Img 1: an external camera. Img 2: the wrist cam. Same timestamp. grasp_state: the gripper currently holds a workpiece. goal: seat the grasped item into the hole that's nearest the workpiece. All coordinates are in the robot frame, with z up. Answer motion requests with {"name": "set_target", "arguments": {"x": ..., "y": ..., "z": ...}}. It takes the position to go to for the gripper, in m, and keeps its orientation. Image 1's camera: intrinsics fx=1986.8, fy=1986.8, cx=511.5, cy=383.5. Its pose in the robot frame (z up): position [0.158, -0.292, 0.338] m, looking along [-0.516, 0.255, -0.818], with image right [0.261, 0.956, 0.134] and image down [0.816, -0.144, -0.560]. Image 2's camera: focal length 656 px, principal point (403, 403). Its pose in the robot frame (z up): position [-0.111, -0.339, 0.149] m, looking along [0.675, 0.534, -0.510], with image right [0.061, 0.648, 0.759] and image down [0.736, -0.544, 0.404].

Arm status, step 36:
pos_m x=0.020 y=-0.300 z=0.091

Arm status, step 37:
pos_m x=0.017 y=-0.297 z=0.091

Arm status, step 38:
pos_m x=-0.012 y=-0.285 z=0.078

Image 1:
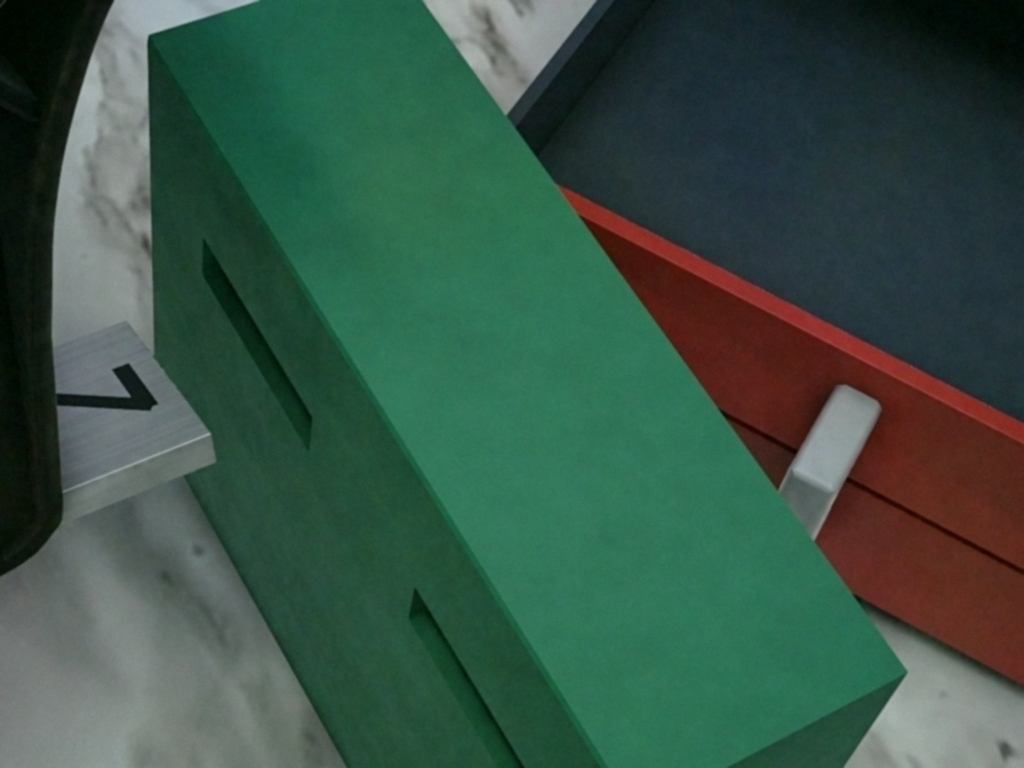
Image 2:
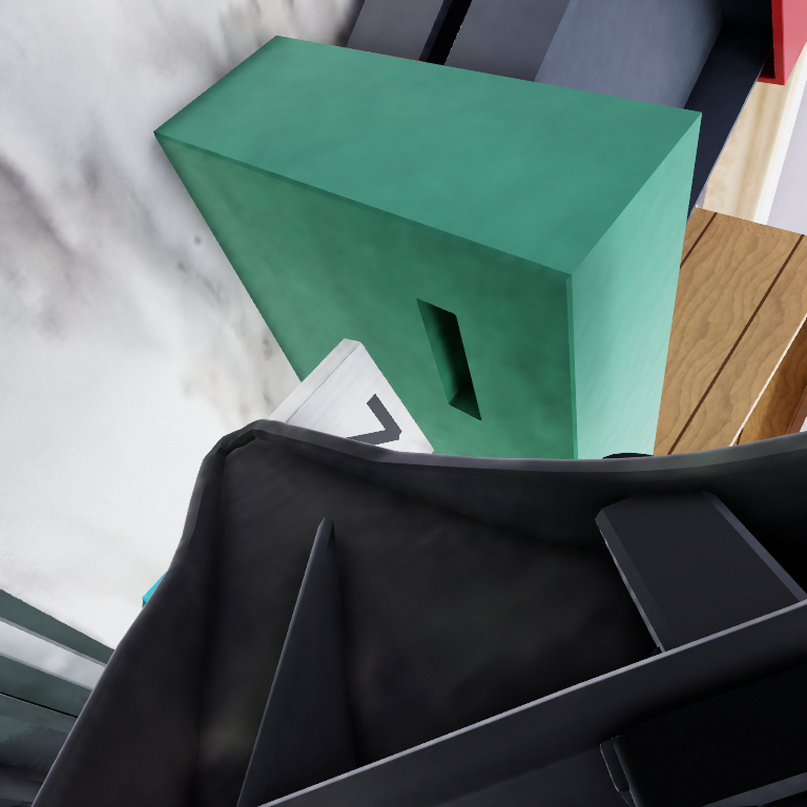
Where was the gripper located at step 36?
x=0.020 y=-0.300 z=0.091
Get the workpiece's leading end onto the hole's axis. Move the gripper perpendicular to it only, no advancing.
{"name": "set_target", "arguments": {"x": -0.011, "y": -0.285, "z": 0.084}}
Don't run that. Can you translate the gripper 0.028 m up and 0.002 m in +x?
{"name": "set_target", "arguments": {"x": -0.010, "y": -0.285, "z": 0.106}}
